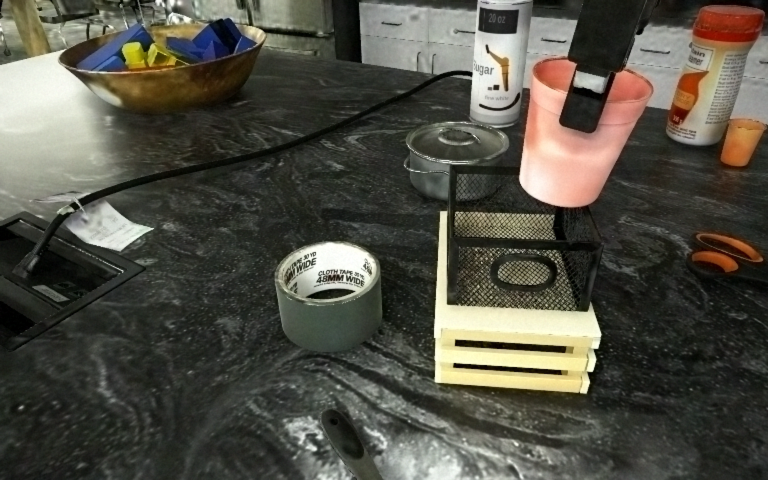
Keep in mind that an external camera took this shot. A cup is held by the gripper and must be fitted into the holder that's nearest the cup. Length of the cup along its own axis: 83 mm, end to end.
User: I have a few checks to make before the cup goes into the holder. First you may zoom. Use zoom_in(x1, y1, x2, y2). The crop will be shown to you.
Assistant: zoom_in(360, 0, 740, 380)
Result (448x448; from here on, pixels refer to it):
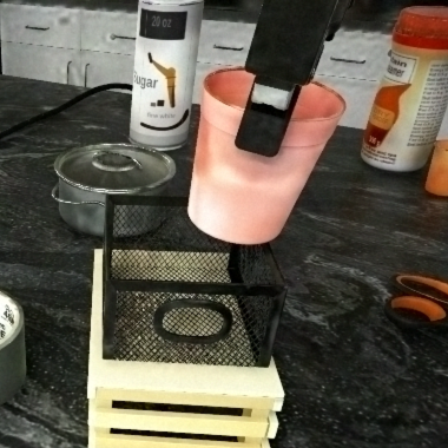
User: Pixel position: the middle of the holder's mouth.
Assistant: (185, 234)
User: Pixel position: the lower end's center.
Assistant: (232, 220)
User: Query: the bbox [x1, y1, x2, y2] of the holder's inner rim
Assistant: [108, 194, 284, 285]
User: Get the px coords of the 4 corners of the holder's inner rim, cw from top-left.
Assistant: (108, 194), (246, 198), (284, 285), (109, 278)
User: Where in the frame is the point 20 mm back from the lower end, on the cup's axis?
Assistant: (241, 192)
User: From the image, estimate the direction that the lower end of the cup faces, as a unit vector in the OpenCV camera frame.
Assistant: [-0.06, 0.79, 0.61]
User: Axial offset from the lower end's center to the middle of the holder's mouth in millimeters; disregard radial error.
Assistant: 5.9 mm
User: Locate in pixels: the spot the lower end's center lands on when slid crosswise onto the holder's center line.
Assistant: (186, 225)
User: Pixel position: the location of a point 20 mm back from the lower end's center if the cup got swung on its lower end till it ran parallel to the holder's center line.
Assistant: (238, 191)
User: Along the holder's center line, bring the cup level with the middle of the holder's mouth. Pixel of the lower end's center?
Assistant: (231, 229)
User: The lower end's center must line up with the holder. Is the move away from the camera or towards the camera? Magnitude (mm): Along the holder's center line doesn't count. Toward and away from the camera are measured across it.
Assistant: 14.3 mm towards
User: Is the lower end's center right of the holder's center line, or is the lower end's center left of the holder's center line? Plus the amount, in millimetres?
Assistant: 27.0 mm right
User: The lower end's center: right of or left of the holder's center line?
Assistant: right
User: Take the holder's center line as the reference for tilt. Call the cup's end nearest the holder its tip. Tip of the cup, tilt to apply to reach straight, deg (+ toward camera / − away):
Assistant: 3°
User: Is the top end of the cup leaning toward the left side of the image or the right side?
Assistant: Right side
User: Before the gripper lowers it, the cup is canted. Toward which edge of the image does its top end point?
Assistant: Right
